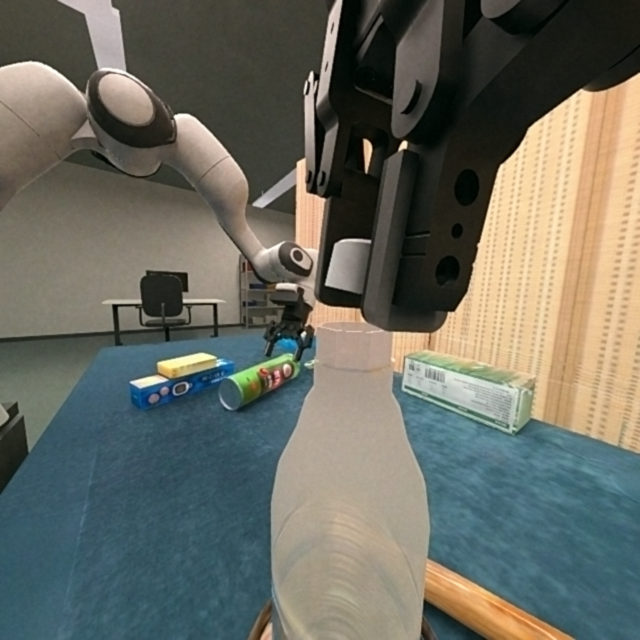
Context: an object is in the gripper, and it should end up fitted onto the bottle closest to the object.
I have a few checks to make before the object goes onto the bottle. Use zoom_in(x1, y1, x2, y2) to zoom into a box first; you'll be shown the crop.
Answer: zoom_in(270, 190, 460, 380)
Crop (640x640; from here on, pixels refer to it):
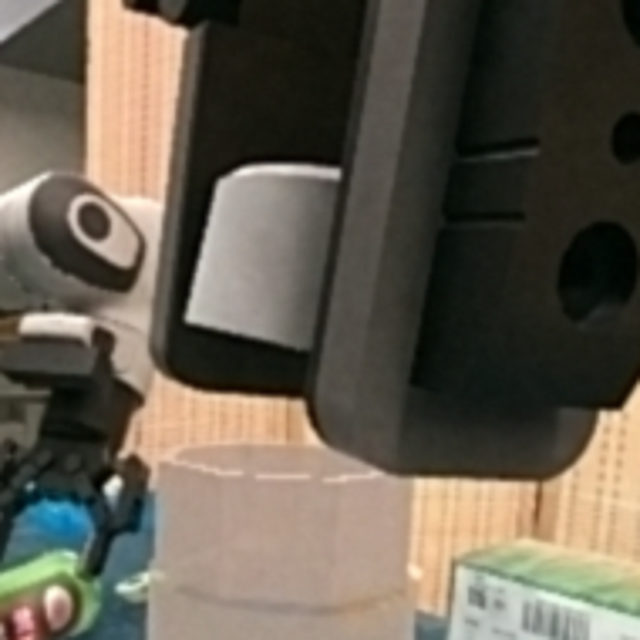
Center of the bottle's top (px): (282, 457)
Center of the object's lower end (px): (340, 357)
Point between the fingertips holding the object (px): (332, 349)
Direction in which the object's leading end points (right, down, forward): [-0.23, 0.96, 0.14]
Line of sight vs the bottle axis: 81.7°
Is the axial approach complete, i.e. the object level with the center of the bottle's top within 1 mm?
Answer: No
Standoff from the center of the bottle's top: 9.8 mm
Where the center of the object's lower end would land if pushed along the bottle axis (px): (334, 459)
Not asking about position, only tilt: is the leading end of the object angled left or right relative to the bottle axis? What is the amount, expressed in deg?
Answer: Left, 11.8°
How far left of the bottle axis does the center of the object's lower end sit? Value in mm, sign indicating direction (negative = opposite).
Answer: -5.0
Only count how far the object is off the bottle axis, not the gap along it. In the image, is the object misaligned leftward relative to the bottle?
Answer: No
